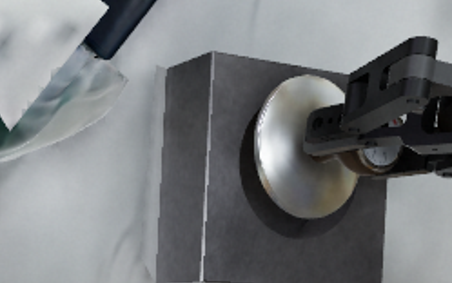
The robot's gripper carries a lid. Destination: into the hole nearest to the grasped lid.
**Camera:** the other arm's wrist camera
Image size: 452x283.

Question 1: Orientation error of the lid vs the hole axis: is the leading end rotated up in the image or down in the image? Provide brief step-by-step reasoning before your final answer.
Leading end at (308,147)
10 mm back along its center line: (322,145)
If it were straight, that would be at (321,144)
The difference has a component of 0.8 px down in the image
At about 2.0 px/mm, that's 0.8 / 2.0 = 0.4 mm
Its tail end leans asin(0.4 / 10) = 2° that way, so its leading end points up in the image
Answer: up
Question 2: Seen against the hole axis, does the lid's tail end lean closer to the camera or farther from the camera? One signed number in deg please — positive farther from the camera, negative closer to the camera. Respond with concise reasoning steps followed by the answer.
Leading end at (308,147)
10 mm back along its center line: (322,145)
If it were straight, that would be at (321,144)
The difference has a component of 1.5 px farther from the camera
At about 1.6 px/mm, that's 1.5 / 1.6 = 0.9 mm
Its tail end leans asin(0.9 / 10) = 5° that way, so its leading end points closer to the camera
Answer: +5
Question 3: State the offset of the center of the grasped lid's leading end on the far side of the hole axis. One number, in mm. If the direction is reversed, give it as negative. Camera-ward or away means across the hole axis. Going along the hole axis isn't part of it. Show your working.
Leading end at (308,147), hole at (300,166)
Gap along the axis ≈ 9.3 mm
Pushed straight in, it lands at (296,150)
Its miss has a component of 1.3 px closer to the camera
Scale that way ≈ 1.56 px/mm
Offset = 1.3 / 1.56 = 0.8 mm
Answer: -0.8
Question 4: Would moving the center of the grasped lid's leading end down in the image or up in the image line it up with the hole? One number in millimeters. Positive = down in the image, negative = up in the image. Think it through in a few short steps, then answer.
Leading end at (308,147), hole at (300,166)
Gap along the axis ≈ 9.3 mm
Pushed straight in, it lands at (296,150)
Its miss has a component of 16.4 px up in the image
Scale that way ≈ 1.93 px/mm
Offset = 16.4 / 1.93 = 8.5 mm
Answer: +8.5
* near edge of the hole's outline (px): (240,178)
